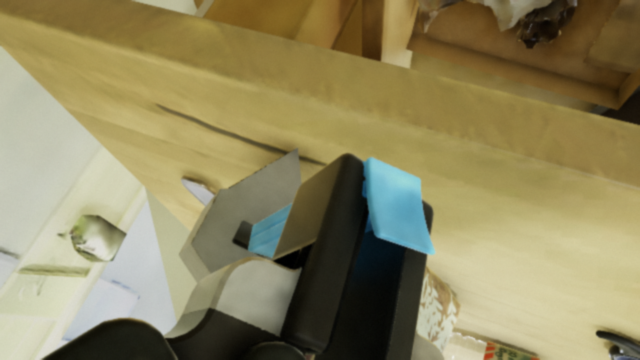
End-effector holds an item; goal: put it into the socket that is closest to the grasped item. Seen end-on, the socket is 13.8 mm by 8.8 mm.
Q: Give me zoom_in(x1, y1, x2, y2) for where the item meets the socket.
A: zoom_in(200, 210, 320, 330)
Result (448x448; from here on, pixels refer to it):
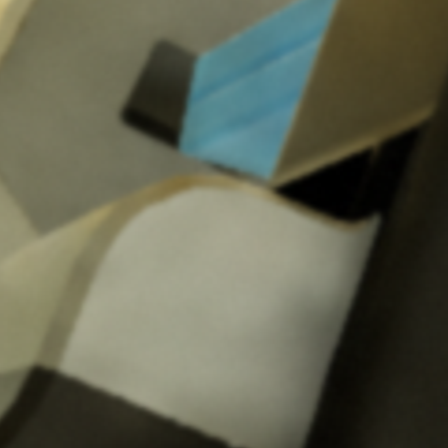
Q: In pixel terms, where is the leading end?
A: (259, 126)
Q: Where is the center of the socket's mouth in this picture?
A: (203, 110)
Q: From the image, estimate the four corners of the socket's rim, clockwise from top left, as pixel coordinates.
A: (158, 35), (285, 101), (248, 184), (117, 119)
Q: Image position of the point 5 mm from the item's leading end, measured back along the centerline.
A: (287, 113)
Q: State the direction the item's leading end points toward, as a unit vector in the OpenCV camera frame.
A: [-0.52, 0.32, 0.79]
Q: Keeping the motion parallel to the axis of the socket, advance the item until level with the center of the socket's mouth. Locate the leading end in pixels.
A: (183, 156)
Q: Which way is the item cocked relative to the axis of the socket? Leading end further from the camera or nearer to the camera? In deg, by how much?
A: 10.0° nearer
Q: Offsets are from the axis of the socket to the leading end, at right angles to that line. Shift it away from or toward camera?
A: Away
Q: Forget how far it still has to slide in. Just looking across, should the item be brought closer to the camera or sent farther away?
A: farther away
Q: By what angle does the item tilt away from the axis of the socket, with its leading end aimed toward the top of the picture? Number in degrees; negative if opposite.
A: -1.2
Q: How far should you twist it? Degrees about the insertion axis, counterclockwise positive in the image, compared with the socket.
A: -12.3
